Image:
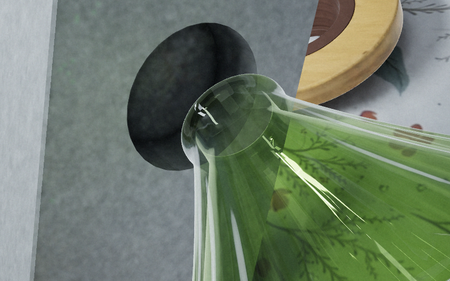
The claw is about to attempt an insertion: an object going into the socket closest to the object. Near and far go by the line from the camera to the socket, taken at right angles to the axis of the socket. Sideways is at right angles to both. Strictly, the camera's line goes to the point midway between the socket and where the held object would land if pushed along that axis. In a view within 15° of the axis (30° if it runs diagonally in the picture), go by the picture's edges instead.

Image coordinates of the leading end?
(232, 120)
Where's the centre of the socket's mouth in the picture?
(197, 99)
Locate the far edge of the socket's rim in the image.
(242, 127)
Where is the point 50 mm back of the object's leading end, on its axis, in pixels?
(341, 265)
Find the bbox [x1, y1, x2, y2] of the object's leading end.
[179, 71, 283, 165]
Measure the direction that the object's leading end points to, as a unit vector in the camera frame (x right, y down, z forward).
[-0.42, -0.57, 0.71]
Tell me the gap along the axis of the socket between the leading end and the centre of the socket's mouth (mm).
6 mm
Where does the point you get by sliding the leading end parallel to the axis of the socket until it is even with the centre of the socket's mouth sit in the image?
(220, 112)
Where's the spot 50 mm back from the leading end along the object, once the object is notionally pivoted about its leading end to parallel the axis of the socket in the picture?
(386, 215)
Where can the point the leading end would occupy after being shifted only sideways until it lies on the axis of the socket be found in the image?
(209, 107)
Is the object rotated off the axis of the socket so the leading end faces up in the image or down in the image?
Up
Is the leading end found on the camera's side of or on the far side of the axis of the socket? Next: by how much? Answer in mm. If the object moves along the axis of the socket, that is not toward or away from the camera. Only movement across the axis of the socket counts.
Far side, 10 mm
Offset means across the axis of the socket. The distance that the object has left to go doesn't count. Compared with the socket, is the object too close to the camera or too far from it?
Too far
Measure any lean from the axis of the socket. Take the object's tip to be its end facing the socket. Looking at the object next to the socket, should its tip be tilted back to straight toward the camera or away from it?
Its tip should be tilted back toward the camera.
